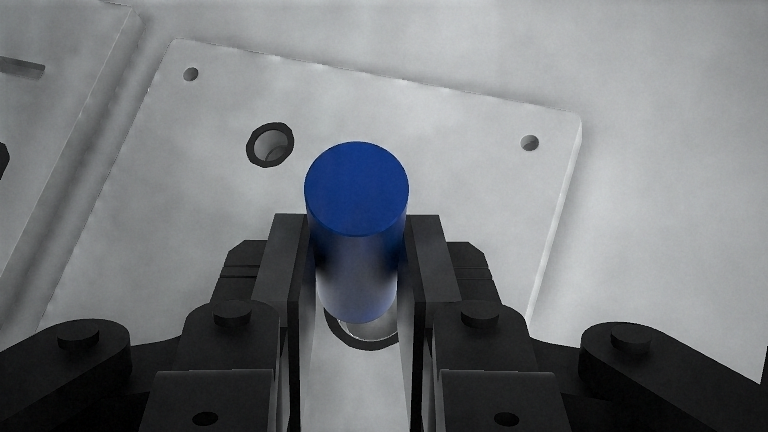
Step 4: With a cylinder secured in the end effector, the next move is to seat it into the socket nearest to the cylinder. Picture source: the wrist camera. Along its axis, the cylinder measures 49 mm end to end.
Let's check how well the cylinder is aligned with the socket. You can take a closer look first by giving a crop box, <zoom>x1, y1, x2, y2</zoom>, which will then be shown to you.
<zoom>250, 130, 520, 400</zoom>
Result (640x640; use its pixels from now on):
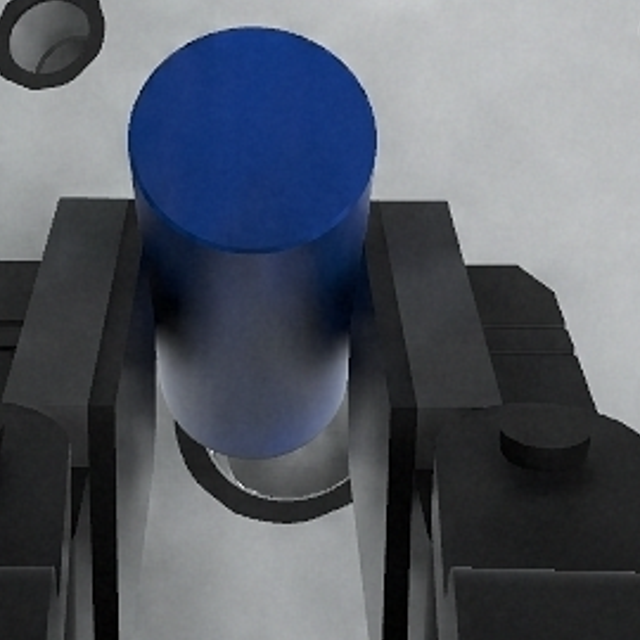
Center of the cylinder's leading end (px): (253, 370)
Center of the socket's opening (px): (292, 409)
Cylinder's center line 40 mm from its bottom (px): (252, 190)
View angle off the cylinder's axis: 18°
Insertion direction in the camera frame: [0.21, 0.39, 0.90]
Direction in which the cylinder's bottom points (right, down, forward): [-0.03, 0.38, 0.93]
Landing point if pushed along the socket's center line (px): (297, 429)
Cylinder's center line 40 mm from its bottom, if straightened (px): (116, 183)

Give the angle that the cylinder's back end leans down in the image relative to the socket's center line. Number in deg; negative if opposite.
1

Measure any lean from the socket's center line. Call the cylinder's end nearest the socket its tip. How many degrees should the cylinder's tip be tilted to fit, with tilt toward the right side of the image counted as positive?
13°
